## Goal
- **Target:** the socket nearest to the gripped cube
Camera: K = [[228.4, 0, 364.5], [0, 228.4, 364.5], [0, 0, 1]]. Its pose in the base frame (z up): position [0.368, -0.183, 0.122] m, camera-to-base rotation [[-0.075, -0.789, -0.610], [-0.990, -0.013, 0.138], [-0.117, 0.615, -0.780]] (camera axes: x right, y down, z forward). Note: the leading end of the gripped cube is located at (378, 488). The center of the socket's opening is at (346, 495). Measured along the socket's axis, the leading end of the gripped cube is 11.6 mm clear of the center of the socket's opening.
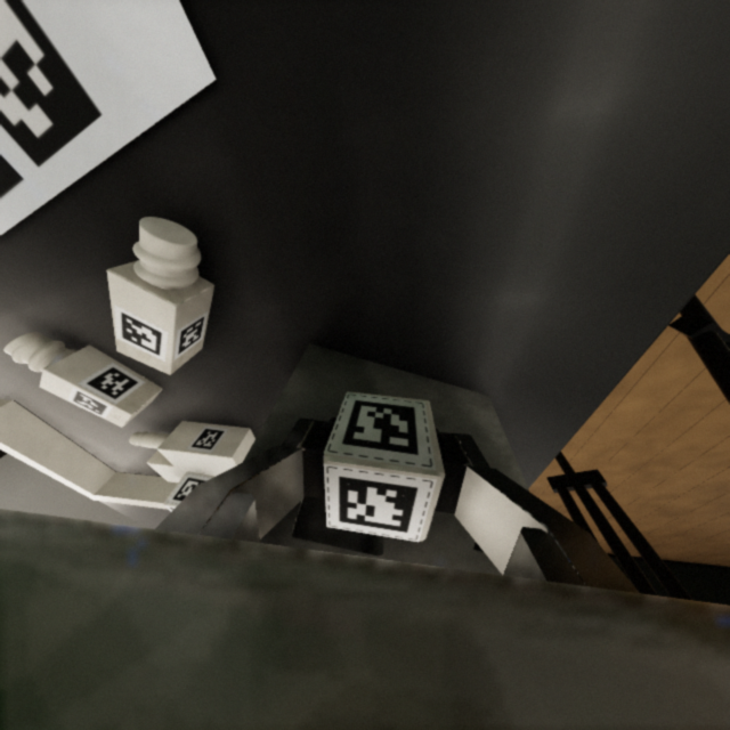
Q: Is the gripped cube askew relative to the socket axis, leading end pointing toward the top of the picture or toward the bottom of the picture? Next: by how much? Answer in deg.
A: down, 13°
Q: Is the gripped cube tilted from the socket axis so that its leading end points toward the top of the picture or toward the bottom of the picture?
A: down
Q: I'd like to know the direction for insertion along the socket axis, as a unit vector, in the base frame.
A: [-0.94, 0.33, 0.00]
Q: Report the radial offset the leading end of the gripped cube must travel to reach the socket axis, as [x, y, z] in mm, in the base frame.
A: [3.1, 8.6, 0.0]
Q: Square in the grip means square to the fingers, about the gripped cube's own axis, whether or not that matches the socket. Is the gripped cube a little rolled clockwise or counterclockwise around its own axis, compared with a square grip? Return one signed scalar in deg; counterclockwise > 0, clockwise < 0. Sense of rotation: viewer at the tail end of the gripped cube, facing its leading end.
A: -2
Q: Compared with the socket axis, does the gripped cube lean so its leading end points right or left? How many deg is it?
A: right, 12°
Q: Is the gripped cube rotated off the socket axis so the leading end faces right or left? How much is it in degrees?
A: right, 12°
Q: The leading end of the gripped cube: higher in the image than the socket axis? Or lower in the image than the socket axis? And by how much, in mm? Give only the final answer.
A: lower, 1.1 mm
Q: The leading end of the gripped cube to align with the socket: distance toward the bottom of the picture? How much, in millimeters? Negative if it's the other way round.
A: -1.1
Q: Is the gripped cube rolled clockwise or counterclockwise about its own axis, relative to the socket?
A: clockwise
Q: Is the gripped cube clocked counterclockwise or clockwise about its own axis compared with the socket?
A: clockwise
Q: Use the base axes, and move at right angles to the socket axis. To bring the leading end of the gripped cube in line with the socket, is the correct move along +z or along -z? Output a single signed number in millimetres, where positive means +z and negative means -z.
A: 0.0
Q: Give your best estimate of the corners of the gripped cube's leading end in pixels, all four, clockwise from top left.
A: (345, 449), (417, 459), (426, 545), (324, 528)
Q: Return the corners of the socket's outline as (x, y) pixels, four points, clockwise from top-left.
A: (317, 447), (387, 465), (383, 557), (290, 536)
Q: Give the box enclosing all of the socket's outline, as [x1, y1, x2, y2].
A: [290, 447, 387, 557]
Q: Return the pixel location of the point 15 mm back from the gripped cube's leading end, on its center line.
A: (381, 458)
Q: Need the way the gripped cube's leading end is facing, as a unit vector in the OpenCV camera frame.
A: [-0.05, 0.89, 0.45]
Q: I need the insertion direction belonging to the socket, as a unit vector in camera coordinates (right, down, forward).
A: [-0.26, 0.74, 0.62]
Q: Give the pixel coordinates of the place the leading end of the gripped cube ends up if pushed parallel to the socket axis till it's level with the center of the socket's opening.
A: (369, 500)
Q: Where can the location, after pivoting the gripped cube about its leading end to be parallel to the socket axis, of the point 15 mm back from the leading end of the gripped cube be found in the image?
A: (392, 469)
